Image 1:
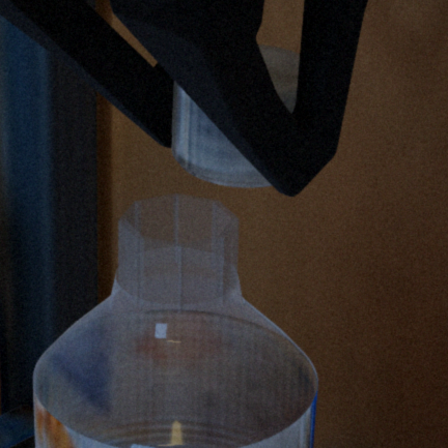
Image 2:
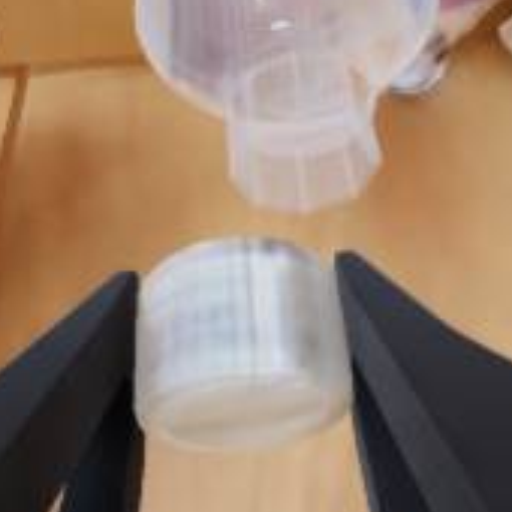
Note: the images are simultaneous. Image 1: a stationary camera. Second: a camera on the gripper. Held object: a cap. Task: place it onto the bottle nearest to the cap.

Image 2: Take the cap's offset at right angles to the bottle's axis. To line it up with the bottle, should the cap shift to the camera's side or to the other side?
the camera's side

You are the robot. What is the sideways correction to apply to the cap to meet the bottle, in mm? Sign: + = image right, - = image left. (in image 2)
+12.1 mm
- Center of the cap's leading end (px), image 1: [246, 159]
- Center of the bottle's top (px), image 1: [178, 219]
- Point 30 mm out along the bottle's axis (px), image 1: [181, 82]
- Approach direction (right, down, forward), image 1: [0.01, 0.89, 0.46]
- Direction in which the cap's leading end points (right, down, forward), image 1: [0.01, 0.88, 0.47]
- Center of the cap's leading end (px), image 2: [238, 284]
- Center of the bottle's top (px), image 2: [306, 171]
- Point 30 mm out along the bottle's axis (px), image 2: [334, 356]
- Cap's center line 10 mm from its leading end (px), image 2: [242, 349]
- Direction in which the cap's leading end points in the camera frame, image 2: [-0.09, -0.71, 0.70]
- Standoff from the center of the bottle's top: 15.0 mm
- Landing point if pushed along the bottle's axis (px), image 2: [233, 201]
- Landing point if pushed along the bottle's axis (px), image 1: [244, 227]

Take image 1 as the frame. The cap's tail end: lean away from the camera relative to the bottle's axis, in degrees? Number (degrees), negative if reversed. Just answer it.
0

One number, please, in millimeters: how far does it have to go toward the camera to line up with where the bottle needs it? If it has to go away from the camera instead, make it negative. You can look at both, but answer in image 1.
-3.1 mm

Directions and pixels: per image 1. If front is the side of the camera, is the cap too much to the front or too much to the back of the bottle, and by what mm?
Too much to the front, 3.1 mm.
